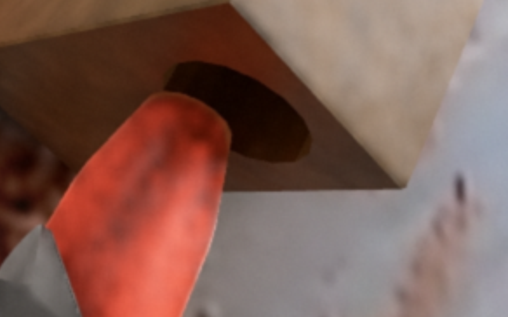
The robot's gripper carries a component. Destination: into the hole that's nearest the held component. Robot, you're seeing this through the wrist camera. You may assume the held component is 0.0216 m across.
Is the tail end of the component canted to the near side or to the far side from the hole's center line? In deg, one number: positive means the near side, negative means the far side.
+4
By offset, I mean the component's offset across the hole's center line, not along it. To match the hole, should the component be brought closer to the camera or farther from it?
Closer
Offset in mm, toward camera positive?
-1.7 mm
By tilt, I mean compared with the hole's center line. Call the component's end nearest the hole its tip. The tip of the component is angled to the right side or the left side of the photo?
It is angled to the left side.
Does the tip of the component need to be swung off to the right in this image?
Yes.
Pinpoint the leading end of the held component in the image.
[187, 121]
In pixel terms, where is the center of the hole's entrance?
[235, 113]
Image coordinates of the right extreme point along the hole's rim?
[309, 153]
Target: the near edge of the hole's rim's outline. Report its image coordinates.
[256, 79]
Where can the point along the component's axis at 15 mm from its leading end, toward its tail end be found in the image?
[145, 206]
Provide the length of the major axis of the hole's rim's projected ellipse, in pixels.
164
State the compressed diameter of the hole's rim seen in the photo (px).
74
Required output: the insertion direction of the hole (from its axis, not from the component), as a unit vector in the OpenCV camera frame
[0.41, -0.74, 0.53]
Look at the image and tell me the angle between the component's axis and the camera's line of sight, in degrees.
60
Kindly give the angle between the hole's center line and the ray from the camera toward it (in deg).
63
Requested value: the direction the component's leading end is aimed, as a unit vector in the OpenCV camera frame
[0.36, -0.72, 0.59]
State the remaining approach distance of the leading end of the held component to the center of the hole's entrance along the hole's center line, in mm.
4.1 mm
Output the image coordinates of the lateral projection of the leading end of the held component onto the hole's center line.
[224, 135]
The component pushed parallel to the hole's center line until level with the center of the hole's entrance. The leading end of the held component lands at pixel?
[200, 100]
